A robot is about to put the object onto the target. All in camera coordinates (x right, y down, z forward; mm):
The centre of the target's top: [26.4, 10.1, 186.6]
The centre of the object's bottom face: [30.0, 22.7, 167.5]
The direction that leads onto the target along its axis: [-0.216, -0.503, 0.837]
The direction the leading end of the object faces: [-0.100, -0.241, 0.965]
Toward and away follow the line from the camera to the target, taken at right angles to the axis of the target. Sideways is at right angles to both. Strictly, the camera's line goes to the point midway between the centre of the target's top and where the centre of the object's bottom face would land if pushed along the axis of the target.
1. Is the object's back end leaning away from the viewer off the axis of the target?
no
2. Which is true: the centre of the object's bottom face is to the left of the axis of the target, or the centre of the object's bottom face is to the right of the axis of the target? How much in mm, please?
left, 2 mm
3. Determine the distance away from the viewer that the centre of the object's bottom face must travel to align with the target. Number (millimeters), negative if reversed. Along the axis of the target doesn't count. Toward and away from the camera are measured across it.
0
